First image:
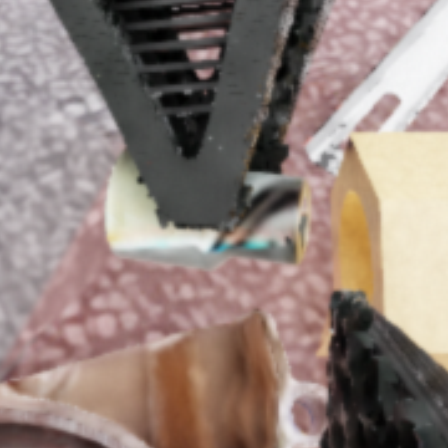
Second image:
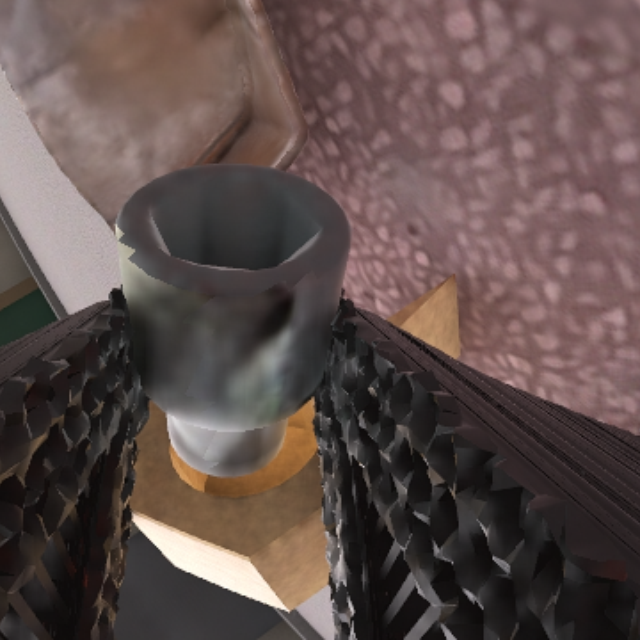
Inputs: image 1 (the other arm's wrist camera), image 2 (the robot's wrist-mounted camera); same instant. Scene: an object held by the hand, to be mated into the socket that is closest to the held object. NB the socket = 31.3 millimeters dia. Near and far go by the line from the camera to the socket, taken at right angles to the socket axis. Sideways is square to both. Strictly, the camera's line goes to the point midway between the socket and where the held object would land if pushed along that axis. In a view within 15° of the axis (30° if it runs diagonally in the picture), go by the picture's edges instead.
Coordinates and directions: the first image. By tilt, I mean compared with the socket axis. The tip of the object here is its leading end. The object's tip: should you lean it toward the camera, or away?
away

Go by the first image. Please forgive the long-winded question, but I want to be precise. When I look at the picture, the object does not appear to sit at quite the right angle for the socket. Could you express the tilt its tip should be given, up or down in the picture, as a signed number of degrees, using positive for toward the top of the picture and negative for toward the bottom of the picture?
+7°

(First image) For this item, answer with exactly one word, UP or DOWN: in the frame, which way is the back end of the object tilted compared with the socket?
UP

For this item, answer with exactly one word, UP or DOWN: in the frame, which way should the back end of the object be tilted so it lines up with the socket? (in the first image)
DOWN

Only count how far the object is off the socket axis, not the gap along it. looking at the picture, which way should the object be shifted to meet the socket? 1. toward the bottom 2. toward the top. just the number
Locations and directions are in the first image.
1

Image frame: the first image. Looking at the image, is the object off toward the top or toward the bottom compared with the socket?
It's off toward the top of the image.
